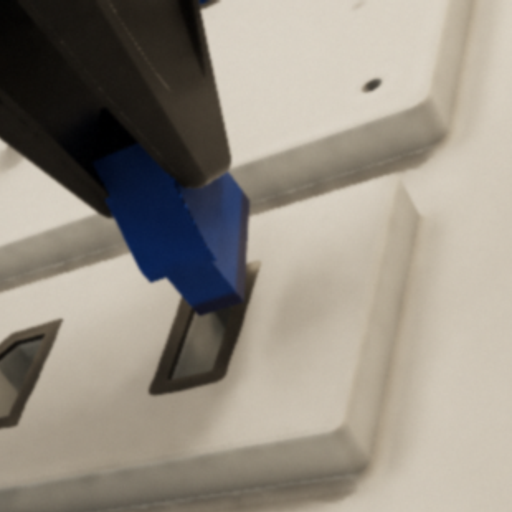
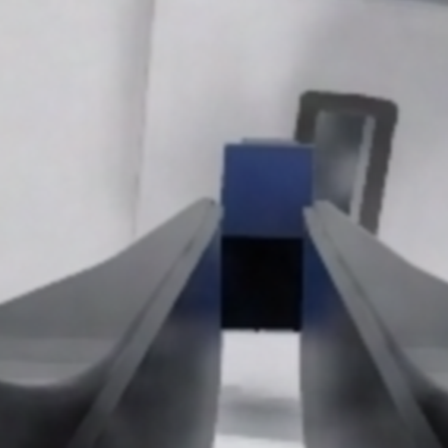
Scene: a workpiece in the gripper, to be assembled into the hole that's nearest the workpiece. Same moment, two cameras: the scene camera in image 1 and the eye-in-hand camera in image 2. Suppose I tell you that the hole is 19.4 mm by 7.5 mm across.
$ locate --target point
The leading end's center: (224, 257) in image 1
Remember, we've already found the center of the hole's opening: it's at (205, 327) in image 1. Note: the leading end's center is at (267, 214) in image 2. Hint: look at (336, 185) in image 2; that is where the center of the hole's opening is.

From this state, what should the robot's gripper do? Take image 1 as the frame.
Swing the workpiece's back end 4 degrees right and 9 degrees away from the camera, pivoting on its leading end. Twist it 6 degrees clockwise, as seen from its back end. Shift the workpiece 7.4 mm left and 4.3 mm away from the camera. Then push it straight in.
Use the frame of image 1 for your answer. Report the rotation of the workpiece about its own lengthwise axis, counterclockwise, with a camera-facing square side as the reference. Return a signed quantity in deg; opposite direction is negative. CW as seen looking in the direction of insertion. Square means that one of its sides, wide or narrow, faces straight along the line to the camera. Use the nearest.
-29
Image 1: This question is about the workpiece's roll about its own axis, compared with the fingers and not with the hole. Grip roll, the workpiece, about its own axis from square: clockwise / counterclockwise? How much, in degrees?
0 degrees
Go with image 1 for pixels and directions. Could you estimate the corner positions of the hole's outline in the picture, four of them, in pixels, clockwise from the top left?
(198, 287), (243, 275), (212, 370), (165, 381)
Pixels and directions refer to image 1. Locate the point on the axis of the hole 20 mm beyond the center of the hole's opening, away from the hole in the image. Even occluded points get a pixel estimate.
(133, 222)
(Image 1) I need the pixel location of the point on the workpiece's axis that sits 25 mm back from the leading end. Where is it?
(126, 130)
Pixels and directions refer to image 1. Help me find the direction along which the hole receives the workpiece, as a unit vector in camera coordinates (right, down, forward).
[0.56, 0.67, 0.48]
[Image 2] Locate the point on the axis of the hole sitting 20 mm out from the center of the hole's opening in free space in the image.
(345, 256)
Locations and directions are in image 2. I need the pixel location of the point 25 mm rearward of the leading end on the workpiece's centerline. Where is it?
(264, 280)
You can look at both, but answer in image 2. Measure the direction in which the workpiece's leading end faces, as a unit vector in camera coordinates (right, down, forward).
[0.04, -0.32, 0.95]
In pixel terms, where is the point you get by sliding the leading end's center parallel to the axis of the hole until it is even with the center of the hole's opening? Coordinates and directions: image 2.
(267, 180)
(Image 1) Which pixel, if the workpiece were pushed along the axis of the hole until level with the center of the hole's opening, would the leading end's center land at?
(260, 311)
